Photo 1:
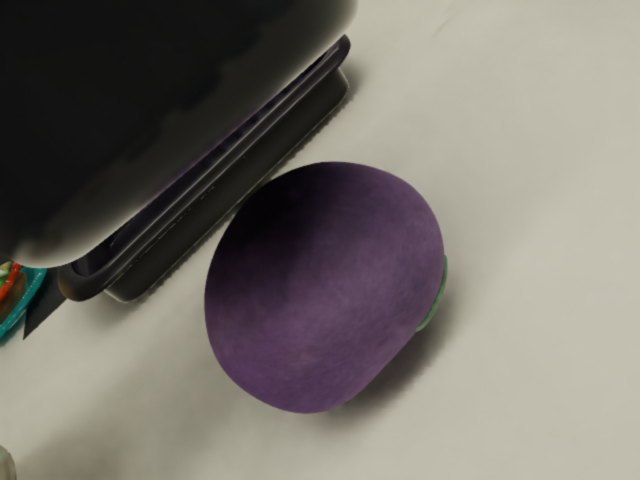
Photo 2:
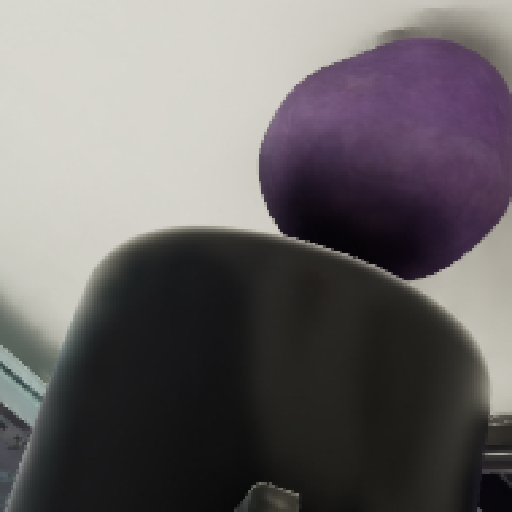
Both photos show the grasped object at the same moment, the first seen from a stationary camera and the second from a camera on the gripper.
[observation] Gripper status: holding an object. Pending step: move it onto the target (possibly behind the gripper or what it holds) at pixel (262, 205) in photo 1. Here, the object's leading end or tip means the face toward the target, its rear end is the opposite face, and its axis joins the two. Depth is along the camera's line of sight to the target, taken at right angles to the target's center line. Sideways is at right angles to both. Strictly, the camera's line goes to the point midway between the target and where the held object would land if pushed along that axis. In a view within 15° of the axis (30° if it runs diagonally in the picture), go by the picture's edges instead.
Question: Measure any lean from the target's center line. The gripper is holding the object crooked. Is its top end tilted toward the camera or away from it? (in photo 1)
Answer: away
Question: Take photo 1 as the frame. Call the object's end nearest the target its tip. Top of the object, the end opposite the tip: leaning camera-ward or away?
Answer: Away
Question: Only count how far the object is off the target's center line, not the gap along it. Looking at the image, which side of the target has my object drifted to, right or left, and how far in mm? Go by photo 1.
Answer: Right, 2.7 mm
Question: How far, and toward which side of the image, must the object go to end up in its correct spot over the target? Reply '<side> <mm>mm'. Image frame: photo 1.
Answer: left 2.7mm
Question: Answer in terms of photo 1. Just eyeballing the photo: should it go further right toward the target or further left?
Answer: It should go further left.
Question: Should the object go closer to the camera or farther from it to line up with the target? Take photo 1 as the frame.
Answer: Closer
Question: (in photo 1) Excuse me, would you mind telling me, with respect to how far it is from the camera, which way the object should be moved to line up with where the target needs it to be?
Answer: Nearer the camera
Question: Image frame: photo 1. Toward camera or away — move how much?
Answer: 3.4 mm toward the camera.
